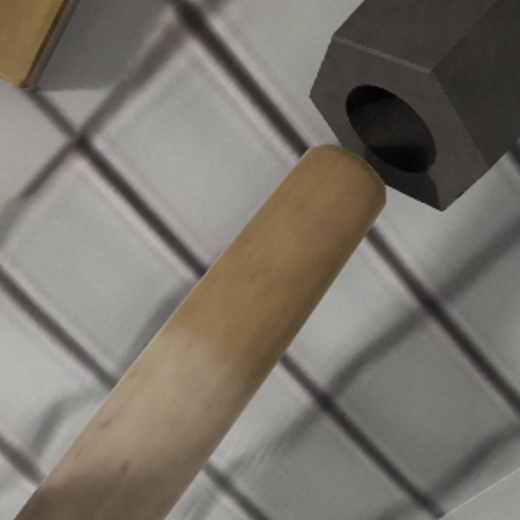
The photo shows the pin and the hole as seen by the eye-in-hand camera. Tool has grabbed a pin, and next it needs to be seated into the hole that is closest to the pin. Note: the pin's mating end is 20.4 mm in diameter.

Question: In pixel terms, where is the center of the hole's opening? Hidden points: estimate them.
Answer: [389, 130]
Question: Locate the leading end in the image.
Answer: [356, 164]
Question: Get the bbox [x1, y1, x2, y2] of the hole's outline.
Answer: [345, 85, 436, 173]
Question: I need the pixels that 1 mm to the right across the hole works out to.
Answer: 5.3
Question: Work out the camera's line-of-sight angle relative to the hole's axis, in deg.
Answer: 62
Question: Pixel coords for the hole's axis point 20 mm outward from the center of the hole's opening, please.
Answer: [316, 209]
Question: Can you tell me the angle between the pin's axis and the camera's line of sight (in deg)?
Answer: 74
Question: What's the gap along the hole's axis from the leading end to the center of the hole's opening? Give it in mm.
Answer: 8.8 mm
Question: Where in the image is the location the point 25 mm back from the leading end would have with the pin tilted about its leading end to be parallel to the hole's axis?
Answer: [265, 262]
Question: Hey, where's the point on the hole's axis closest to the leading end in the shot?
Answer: [357, 165]
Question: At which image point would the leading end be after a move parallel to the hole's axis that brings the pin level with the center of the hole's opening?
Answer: [388, 129]
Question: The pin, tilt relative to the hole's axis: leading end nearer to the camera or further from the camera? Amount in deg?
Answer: 8° nearer
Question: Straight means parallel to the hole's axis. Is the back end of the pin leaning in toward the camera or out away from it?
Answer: away
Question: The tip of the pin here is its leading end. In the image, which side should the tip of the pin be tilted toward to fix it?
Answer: Right
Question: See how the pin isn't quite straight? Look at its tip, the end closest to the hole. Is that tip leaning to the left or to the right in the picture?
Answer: Left
